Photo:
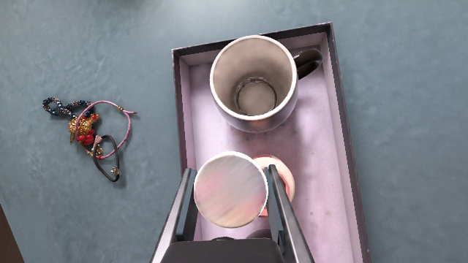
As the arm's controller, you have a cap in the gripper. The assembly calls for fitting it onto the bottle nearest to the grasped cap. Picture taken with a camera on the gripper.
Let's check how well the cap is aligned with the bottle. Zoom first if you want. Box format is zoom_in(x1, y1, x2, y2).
zoom_in(170, 80, 340, 250)
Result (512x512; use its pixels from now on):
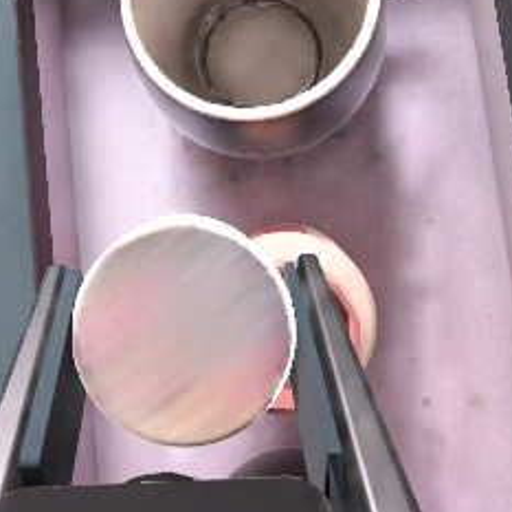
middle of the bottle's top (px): (286, 340)
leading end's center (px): (185, 312)
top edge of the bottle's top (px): (285, 264)
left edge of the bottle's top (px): (213, 337)
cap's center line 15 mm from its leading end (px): (183, 328)
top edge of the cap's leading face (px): (185, 214)
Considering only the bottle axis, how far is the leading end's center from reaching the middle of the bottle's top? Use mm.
Hard to tell from nearly end-on: about 18 to 34 mm. A side view would help.
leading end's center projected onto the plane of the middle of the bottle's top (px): (199, 297)
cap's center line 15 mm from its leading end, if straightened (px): (171, 326)
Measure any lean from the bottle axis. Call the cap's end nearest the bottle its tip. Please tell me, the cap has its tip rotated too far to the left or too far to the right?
Too far to the left.
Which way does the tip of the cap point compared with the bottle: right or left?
Left
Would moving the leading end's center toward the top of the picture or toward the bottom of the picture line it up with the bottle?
down
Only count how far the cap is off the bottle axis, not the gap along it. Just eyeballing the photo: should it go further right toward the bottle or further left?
It should go further right.
